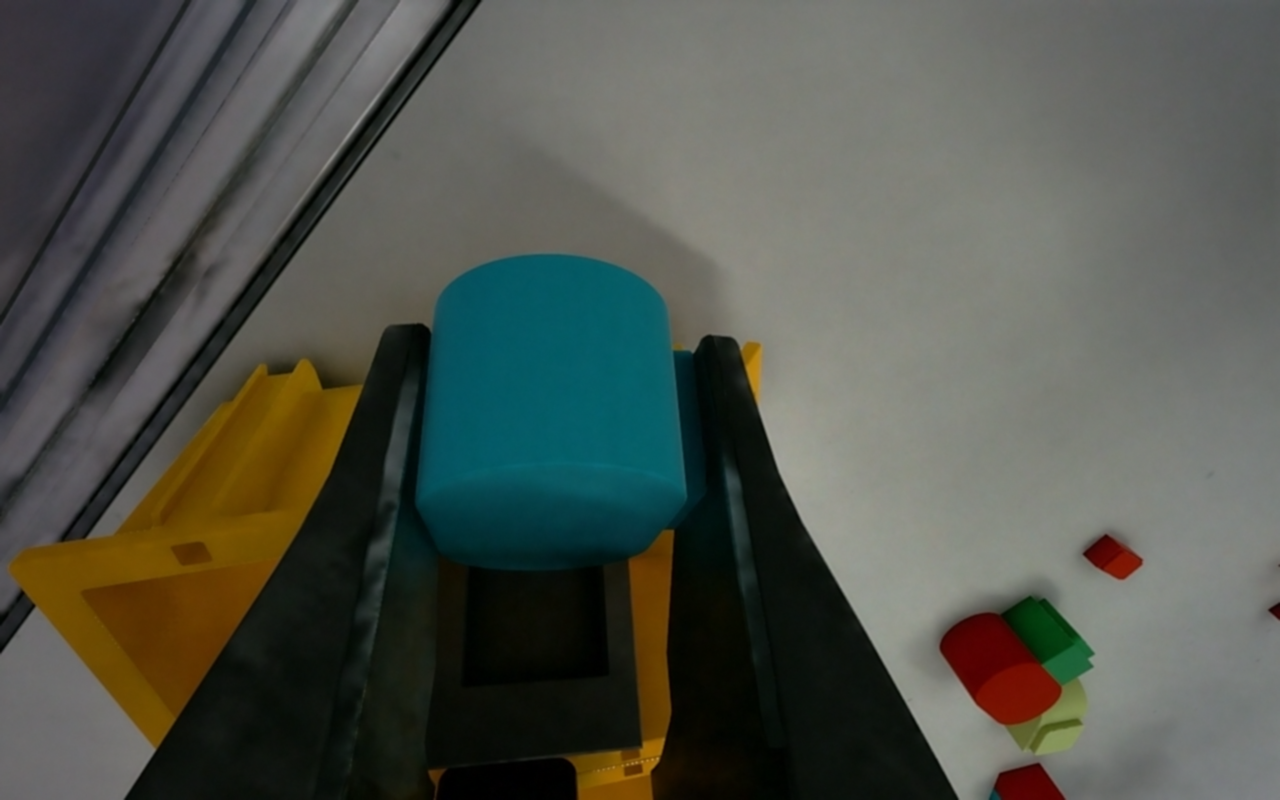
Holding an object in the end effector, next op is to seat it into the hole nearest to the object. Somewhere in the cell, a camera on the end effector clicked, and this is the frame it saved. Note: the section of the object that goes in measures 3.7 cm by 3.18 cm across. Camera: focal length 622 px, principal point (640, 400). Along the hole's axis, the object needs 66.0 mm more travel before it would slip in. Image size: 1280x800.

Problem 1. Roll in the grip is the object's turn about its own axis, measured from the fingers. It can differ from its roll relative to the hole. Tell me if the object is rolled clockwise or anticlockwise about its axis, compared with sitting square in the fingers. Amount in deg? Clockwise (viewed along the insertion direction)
Anticlockwise, 1°

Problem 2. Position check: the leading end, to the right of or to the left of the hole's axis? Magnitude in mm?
Left, 1.8 mm

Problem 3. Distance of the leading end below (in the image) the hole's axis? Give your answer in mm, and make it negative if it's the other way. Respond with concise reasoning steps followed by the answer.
Leading end at (544, 497), hole at (536, 614)
Gap along the axis ≈ 66.0 mm
Pushed straight in, it lands at (534, 570)
Its miss has a component of 43.9 px toward the top of the picture
Scale that way ≈ 3.34 px/mm
Offset = 43.9 / 3.34 = 13.1 mm
Answer: -13.1

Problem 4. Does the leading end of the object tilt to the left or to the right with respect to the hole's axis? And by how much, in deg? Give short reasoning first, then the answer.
Leading end at (544, 497)
50 mm back along its center line: (556, 397)
If it were straight, that would be at (561, 384)
The difference has a component of 4.2 px to the left
At about 6.68 px/mm, that's 4.2 / 6.68 = 0.6 mm
Its rear end leans asin(0.6 / 50) = 1° that way, so its leading end points to the right
Answer: Right, 1°

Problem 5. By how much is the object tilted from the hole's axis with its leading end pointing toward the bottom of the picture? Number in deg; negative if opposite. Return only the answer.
-3

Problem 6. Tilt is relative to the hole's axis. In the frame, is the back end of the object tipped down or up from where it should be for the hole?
down

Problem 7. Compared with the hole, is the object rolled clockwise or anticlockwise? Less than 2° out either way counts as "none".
none

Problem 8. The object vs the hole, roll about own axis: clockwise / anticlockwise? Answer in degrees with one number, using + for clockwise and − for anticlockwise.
+1
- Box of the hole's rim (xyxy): [460, 550, 609, 687]
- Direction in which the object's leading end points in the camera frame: [-0.17, 0.44, 0.88]
